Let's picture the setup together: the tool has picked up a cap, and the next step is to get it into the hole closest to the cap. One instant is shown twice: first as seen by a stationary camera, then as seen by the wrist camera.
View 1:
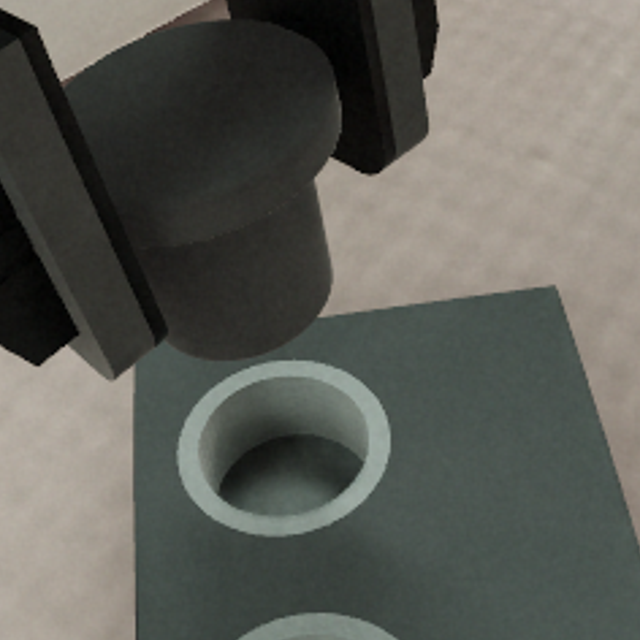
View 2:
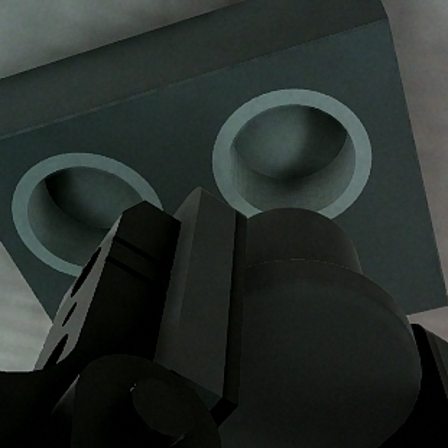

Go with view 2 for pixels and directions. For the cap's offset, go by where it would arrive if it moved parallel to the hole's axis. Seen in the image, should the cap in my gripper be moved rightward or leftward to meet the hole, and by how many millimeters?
Rightward, 2.0 mm
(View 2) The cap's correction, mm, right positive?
2.0 mm
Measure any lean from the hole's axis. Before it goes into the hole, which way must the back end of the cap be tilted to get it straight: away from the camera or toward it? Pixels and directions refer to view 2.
The back end must be tilted 5° away from the camera.
